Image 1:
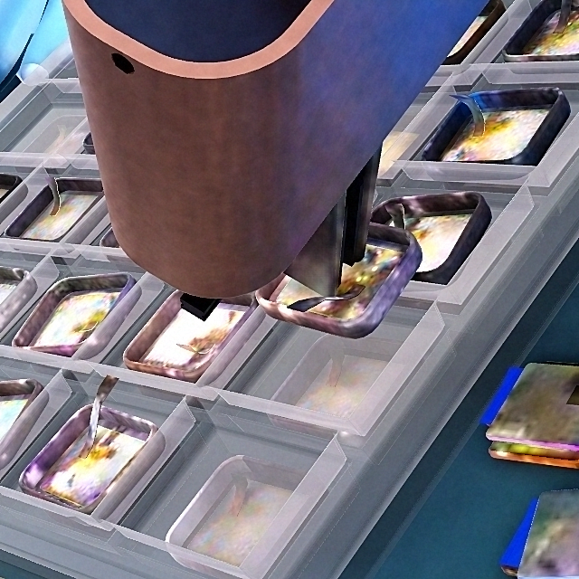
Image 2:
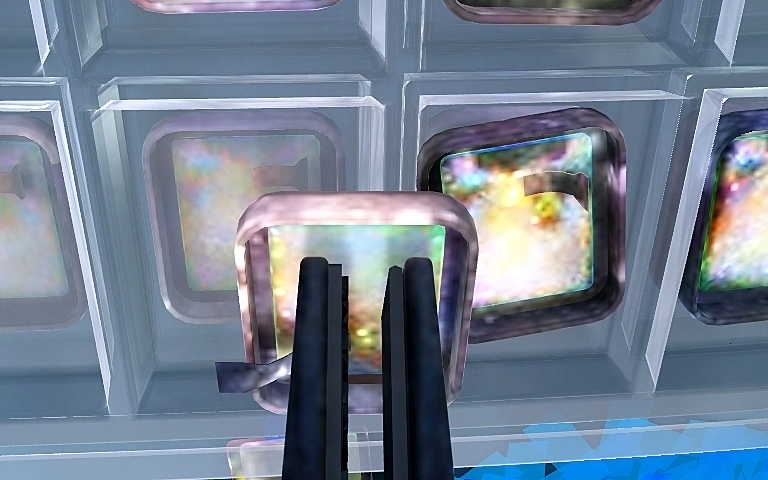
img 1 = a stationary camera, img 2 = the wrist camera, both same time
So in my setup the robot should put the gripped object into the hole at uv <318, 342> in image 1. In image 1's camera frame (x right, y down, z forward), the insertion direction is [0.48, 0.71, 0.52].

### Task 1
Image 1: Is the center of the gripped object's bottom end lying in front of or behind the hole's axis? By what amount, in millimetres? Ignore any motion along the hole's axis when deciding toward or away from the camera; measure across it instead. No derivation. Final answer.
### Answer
Behind, 9.7 mm
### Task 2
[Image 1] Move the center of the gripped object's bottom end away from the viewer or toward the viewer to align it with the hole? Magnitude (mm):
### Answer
Toward, 9.7 mm
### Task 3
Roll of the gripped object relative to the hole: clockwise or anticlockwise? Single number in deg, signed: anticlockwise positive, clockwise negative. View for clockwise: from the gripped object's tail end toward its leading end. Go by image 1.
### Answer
0
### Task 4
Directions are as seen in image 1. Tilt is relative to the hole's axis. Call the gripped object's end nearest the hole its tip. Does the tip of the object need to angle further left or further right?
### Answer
Further right
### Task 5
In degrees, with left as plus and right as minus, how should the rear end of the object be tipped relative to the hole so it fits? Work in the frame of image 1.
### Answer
+2°
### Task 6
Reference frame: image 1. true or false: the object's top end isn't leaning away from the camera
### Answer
true
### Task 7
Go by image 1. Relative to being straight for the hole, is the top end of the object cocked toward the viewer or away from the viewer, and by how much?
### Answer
Toward the viewer, 9°
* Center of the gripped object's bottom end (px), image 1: (344, 284)
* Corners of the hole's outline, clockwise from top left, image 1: (294, 278), (438, 296), (347, 417), (205, 386)
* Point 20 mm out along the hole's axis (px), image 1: (287, 297)
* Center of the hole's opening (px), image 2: (249, 275)
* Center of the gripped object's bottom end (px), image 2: (356, 292)
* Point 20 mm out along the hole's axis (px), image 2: (242, 338)
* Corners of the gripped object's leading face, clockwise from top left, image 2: (237, 186), (475, 187), (453, 379), (256, 380)
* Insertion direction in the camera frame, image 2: [-0.09, -0.47, 0.88]
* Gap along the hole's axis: 6.4 mm
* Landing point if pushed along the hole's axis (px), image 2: (354, 274)
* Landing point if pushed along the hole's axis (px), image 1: (353, 298)
